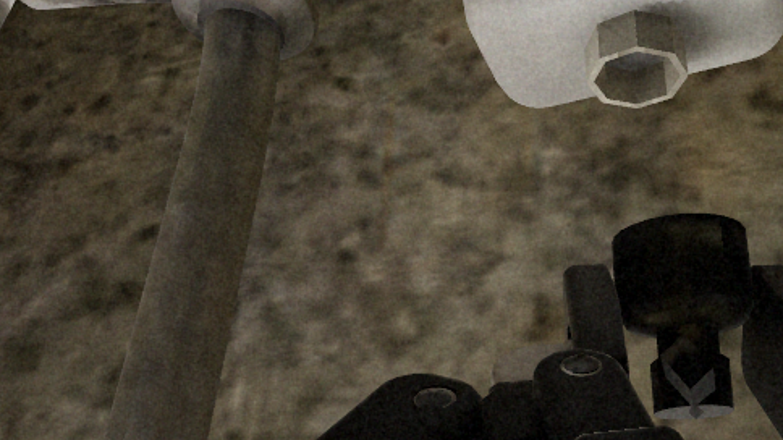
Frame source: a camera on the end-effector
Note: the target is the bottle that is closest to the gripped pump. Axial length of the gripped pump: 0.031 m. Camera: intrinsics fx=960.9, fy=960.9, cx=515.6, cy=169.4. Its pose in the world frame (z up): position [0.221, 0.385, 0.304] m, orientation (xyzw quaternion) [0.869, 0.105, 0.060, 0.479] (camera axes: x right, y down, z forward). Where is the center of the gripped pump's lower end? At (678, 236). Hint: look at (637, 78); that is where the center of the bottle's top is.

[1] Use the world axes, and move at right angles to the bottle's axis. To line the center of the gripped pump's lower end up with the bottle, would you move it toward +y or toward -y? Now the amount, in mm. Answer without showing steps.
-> 3.4 mm -y
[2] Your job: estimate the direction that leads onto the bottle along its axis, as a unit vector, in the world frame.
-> [0.00, 0.00, -1.00]
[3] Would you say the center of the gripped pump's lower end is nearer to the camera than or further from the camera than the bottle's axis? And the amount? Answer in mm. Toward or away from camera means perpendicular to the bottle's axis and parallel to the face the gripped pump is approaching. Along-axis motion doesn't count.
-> 1.6 mm nearer
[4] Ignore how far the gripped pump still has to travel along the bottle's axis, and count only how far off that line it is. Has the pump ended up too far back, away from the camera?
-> No
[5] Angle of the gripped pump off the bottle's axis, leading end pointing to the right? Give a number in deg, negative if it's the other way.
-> +1
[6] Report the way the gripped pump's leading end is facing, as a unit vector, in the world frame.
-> [-0.06, 0.18, -0.98]
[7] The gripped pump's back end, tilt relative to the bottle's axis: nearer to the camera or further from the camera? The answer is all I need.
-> further
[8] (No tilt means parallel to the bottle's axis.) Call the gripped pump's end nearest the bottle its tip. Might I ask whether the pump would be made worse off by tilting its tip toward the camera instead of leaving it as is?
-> Yes
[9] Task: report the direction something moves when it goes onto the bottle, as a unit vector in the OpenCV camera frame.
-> [0.00, -0.85, 0.53]
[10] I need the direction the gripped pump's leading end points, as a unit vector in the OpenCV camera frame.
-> [-0.02, -0.93, 0.36]
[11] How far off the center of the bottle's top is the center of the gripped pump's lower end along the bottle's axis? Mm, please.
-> 36.3 mm
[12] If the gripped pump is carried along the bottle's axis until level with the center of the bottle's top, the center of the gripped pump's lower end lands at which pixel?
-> (660, 71)
